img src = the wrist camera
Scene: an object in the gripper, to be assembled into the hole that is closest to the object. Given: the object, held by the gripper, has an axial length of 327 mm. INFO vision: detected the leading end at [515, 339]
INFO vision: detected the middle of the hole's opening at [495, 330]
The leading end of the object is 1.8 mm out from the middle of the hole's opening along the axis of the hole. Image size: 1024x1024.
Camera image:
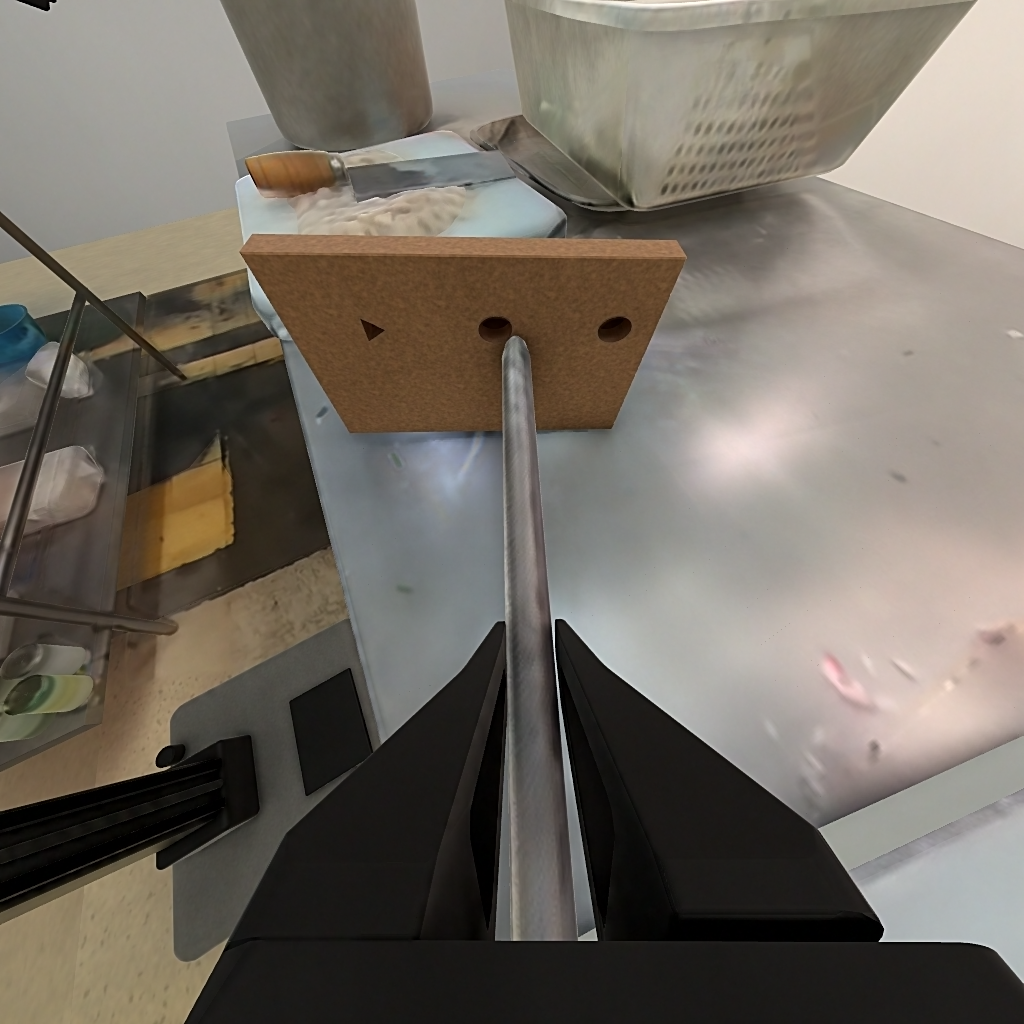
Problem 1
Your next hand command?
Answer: Tilt the object's tail end 4 degrees towards the camera, pivoting on its leading end. Shift the object 10.1 mm left and 4.6 mm towards the camera. Then guide it straight in.
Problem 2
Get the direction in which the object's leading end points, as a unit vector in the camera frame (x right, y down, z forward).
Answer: [-0.03, -0.91, 0.40]
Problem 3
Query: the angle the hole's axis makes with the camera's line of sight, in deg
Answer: 32
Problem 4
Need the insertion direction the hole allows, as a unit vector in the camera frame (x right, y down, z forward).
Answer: [-0.05, -0.88, 0.47]
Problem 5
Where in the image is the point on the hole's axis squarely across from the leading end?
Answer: [495, 332]
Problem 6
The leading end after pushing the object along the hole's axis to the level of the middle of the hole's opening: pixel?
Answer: [515, 337]
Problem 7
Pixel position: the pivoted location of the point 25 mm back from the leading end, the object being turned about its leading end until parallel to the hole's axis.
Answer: [518, 370]
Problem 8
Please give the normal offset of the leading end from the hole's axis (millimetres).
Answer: 11.1
